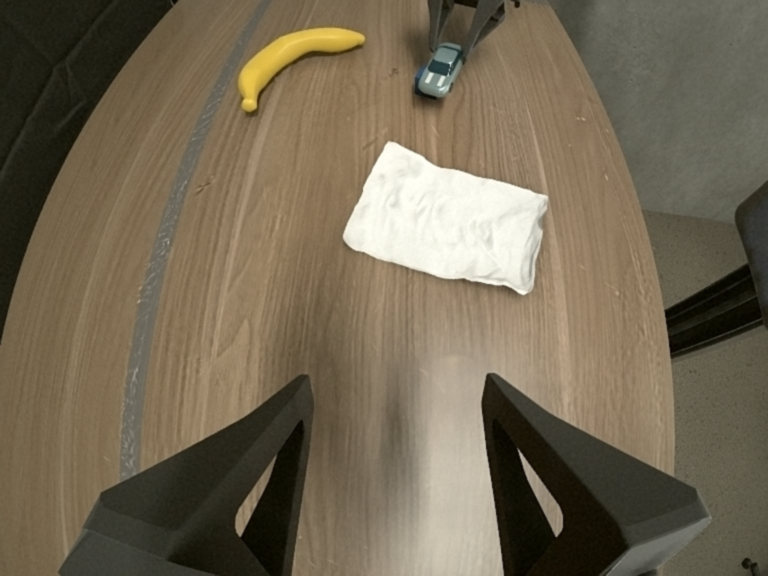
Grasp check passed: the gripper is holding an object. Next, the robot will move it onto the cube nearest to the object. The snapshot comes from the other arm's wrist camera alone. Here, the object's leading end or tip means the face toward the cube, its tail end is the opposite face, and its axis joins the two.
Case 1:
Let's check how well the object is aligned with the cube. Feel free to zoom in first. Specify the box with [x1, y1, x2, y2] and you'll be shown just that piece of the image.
[390, 20, 490, 120]
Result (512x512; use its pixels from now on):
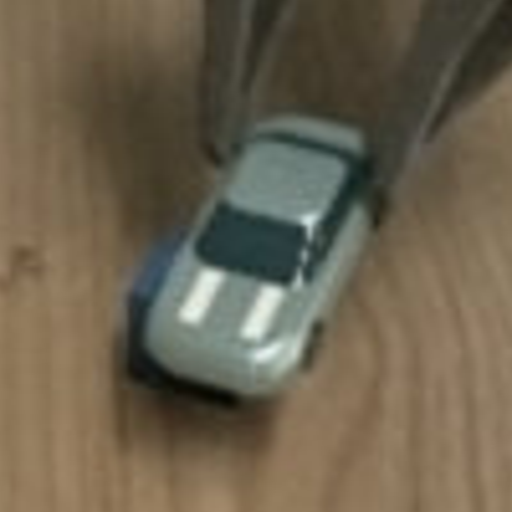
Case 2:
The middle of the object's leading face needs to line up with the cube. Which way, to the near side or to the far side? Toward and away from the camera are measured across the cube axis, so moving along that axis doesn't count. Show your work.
Leading end at (273,270), cube at (207,273)
Gap along the axis ≈ 9.6 mm
Pushed straight on, it lands at (269,307)
Its miss has a component of 27.4 px to the near side
Scale that way ≈ 2.78 px/mm
Offset = 27.4 / 2.78 = 9.9 mm
=> far side
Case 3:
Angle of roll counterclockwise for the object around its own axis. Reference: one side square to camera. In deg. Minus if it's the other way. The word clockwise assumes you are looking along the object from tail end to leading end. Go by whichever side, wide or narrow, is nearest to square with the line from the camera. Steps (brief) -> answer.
Across its leading end, its midline runs from (196,250) to (351,292)
Square to the camera, that would run from (191,269) to (355,272)
So it's rolled about 20° clockwise
=> -20
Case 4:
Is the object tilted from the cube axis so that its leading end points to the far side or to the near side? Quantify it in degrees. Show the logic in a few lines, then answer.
If it were straight, the object would be seen about 54° from end-on
It's seen about 42° from end-on
Its tail end leans 54 - 42 = 12° to the near side, so its leading end points to the far side
=> far side, 12°
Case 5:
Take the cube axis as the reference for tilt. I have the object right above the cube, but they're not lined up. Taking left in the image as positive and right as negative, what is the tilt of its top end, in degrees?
4°
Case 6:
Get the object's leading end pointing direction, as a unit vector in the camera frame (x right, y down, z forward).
[0.14, 0.15, 0.98]
